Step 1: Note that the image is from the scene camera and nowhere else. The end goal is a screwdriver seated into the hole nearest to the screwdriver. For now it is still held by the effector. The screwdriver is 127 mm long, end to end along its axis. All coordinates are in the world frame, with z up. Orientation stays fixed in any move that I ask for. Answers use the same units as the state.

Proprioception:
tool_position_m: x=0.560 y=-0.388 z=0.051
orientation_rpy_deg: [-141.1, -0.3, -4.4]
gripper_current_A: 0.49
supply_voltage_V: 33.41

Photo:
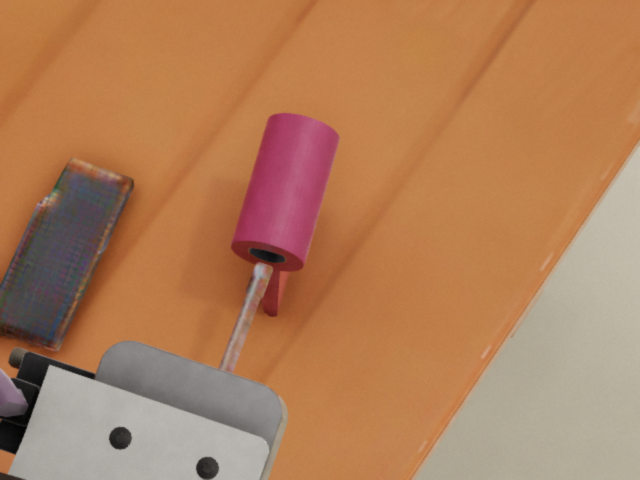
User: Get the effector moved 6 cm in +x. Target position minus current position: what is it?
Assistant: x=0.060 y=0.000 z=0.000

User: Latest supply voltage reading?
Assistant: 33.41 V
